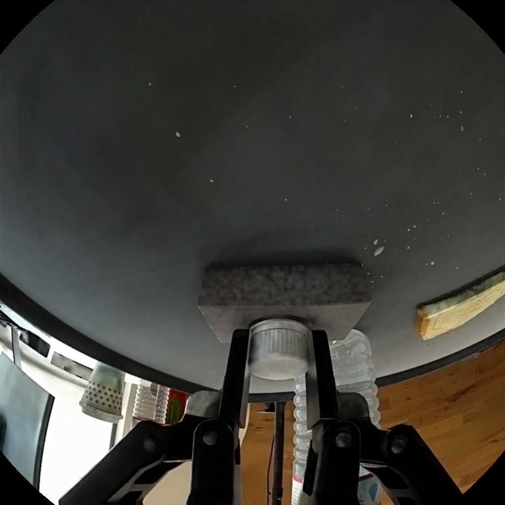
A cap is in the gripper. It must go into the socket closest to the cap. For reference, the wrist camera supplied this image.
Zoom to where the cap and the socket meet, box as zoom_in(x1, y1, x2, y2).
zoom_in(210, 270, 340, 400)
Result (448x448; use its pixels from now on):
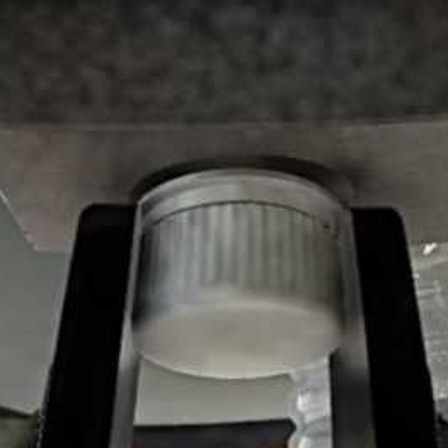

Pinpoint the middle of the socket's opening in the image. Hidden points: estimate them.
(241, 203)

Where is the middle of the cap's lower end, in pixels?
(237, 227)

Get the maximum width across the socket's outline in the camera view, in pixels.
225 px

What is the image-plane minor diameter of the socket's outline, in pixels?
86 px

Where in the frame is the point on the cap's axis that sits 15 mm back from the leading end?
(236, 333)

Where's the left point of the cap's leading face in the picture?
(129, 227)

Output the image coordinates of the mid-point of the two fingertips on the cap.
(237, 243)

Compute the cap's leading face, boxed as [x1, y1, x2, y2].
[129, 164, 345, 276]

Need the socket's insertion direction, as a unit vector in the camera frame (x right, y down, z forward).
[0.04, -0.74, 0.67]

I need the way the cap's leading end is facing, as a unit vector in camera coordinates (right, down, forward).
[0.08, -0.60, 0.80]

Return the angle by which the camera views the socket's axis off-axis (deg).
67°

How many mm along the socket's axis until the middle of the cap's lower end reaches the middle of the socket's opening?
3 mm

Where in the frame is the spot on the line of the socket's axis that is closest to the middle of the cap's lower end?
(241, 225)

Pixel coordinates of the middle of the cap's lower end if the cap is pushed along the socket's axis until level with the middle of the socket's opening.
(237, 205)

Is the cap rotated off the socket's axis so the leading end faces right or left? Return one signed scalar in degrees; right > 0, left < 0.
1

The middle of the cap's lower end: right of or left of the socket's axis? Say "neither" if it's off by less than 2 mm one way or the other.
neither

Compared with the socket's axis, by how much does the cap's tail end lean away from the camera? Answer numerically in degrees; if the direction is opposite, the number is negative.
-11
